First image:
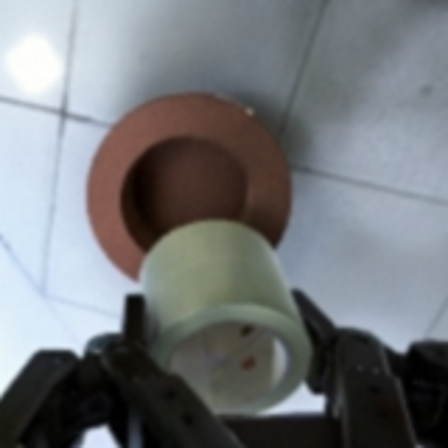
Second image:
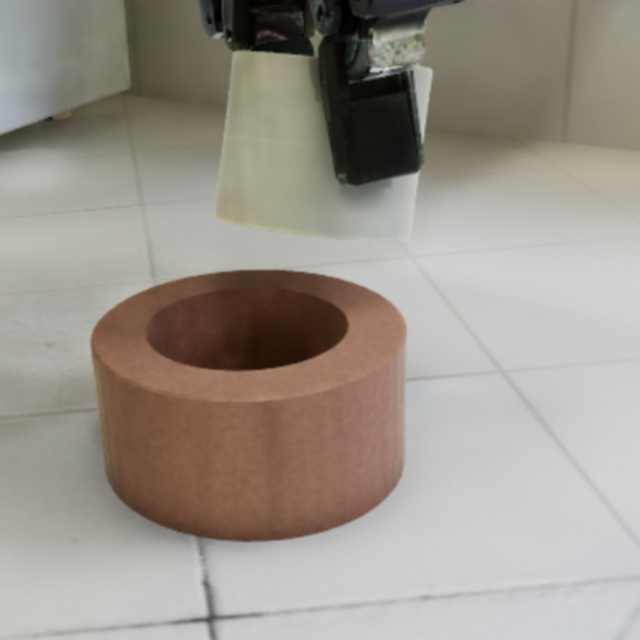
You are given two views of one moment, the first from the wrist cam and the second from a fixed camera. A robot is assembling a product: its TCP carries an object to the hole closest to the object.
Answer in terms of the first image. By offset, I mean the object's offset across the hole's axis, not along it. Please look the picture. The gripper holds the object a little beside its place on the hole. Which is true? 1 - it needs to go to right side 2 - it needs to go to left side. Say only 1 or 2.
2

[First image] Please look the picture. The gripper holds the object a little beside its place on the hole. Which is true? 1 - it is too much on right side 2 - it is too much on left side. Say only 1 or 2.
1

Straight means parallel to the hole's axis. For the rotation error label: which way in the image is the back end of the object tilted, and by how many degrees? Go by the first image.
Right, 12°

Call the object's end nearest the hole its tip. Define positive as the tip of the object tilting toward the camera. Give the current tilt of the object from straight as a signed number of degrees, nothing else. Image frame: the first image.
12

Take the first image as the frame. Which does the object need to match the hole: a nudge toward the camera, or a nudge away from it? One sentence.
It needs a nudge toward the camera.

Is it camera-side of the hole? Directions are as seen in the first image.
No.
